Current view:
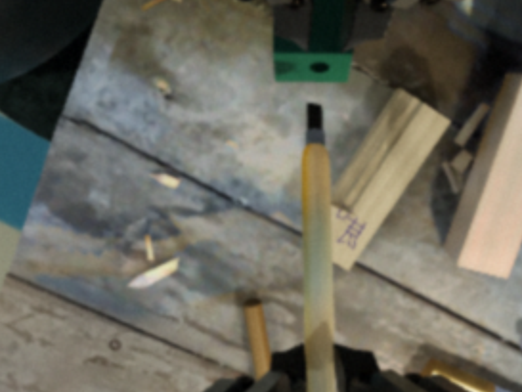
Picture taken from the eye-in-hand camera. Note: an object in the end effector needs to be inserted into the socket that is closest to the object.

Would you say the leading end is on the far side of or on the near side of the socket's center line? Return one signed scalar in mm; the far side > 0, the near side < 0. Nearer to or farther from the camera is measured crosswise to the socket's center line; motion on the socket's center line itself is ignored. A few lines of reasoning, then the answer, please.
Leading end at (314, 103), socket at (319, 67)
Gap along the axis ≈ 18.4 mm
Pushed straight in, it lands at (313, 64)
Its miss has a component of 2.7 px to the near side
Scale that way ≈ 1.13 px/mm
Offset = 2.7 / 1.13 = 2.4 mm
Answer: -2.4

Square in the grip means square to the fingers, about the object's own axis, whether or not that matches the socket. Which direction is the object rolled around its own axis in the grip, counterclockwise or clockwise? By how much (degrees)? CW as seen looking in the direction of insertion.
Unclear from this view: probably between 33 degrees clockwise and 13 degrees counterclockwise. I'd look again from closer, or from another side.
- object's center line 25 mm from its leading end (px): (315, 156)
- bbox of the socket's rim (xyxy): [309, 62, 329, 72]
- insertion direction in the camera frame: [-0.01, -0.98, 0.19]
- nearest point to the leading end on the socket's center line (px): (320, 105)
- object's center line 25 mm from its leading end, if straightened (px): (314, 157)
